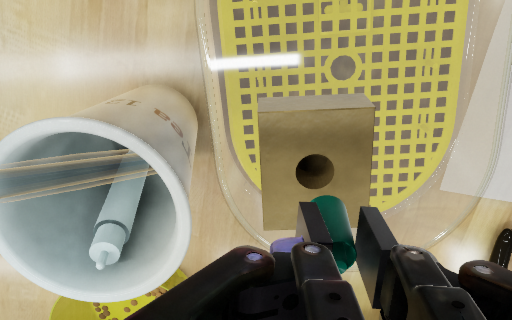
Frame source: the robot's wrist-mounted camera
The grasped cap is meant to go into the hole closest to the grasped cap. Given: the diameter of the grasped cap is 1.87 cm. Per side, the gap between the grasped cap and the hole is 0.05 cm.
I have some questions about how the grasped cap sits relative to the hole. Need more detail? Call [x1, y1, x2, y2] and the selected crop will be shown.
[220, 100, 420, 300]
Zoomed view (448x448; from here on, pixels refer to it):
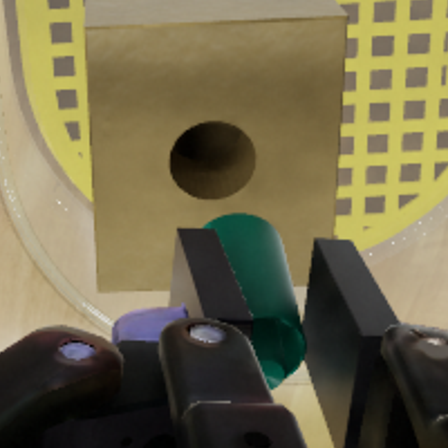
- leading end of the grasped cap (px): (235, 252)
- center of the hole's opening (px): (212, 161)
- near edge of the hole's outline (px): (202, 122)
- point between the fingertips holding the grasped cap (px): (253, 287)
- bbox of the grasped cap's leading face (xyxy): [189, 212, 282, 290]
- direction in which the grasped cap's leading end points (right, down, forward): [0.02, -0.46, 0.89]
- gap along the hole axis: 28.4 mm
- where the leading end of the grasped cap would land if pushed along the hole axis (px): (219, 189)
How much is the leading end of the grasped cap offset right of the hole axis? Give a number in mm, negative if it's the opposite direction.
0.0
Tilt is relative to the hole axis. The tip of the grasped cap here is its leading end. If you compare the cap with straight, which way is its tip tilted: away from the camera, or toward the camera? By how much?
Toward the camera, 4 degrees
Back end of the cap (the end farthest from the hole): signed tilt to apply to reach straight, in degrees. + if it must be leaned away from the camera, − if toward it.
-4°
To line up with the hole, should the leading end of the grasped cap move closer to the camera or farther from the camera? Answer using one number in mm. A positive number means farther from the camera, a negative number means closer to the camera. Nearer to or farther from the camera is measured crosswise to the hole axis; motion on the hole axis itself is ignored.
-7.3
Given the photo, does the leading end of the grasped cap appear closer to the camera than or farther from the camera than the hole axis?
farther
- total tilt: 4°
